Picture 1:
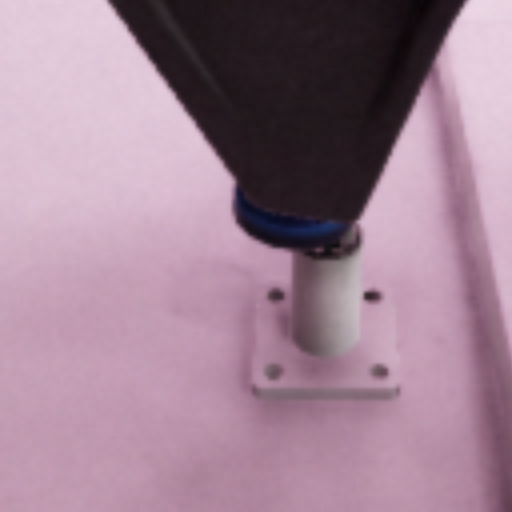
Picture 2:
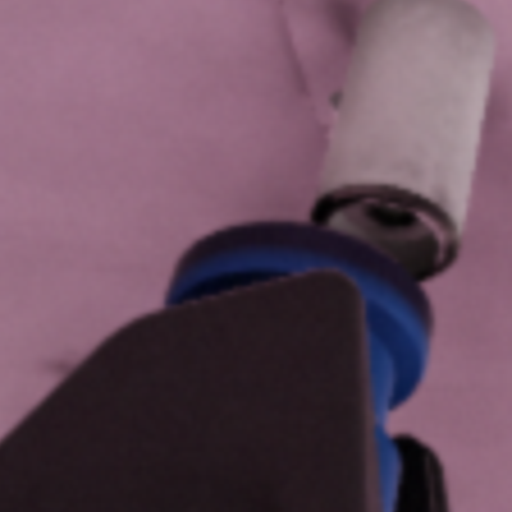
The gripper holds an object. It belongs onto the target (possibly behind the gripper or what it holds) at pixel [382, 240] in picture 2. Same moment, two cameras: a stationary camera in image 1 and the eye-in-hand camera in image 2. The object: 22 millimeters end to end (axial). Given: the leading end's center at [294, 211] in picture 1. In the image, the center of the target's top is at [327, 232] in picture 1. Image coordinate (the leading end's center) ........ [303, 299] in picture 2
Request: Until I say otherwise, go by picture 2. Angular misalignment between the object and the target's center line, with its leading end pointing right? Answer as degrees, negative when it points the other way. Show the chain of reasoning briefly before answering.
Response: Leading end at [303, 299]
10 mm back along its center line: [267, 464]
If it were straight, that would be at [261, 465]
The difference has a component of 5.1 px right
At about 19.96 px/mm, that's 5.1 / 19.96 = 0.3 mm
Its rear end leans asin(0.3 / 10) = 2° that way, so its leading end points left
Answer: -2
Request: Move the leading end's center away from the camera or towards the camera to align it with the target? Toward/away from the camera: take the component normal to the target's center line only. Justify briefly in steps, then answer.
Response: Picture 2: leading end at [303, 299], target at [382, 240]
Picture 1: leading end at [294, 211], target at [327, 232]
Let g be the gap along the axis, d the offset away from picture 2's camera, and s the offset to the right in picture 2
s ≈ -3.5 mm
In picture 2 it looks 4.0 mm out along the axis: 0.81 g + 0.58 d + 0.01 s = 4.0
In picture 1 it looks 2.1 mm out along the axis: 0.77 g - 0.61 d - 0.18 s = 2.1
Solving: g = 3.5 mm, d = 2.0 mm
Answer: Towards
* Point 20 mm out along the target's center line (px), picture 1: [331, 86]
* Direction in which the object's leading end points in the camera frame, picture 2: [0.14, -0.68, 0.72]
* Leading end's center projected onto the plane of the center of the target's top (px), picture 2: [316, 246]
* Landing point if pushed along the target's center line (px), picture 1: [294, 236]
